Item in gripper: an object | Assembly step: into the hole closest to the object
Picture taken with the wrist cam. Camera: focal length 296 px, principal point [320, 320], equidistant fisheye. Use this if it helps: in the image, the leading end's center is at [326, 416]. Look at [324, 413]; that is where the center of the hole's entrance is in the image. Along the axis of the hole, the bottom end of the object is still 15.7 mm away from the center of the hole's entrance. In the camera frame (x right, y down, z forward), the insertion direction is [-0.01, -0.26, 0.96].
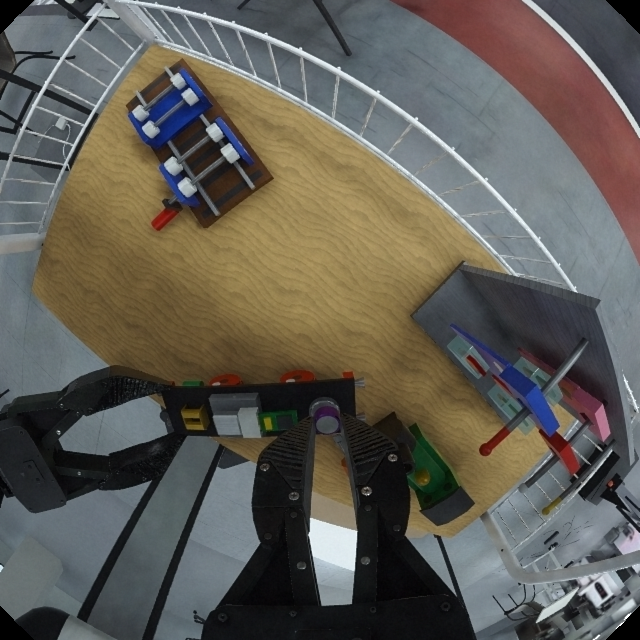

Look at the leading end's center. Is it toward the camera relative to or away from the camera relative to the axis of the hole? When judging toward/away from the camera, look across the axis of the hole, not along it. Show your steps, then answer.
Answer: Leading end at [326, 416], hole at [324, 413]
Gap along the axis ≈ 15.7 mm
Pushed straight in, it lands at [326, 404]
Its miss has a component of 9.2 px toward the camera
Scale that way ≈ 1.12 px/mm
Offset = 9.2 / 1.12 = 8.2 mm
Answer: Toward
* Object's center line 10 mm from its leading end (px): [327, 425]
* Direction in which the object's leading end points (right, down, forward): [-0.01, -0.29, 0.96]
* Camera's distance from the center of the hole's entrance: 22.4 cm
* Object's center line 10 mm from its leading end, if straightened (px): [327, 424]
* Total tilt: 1 degree
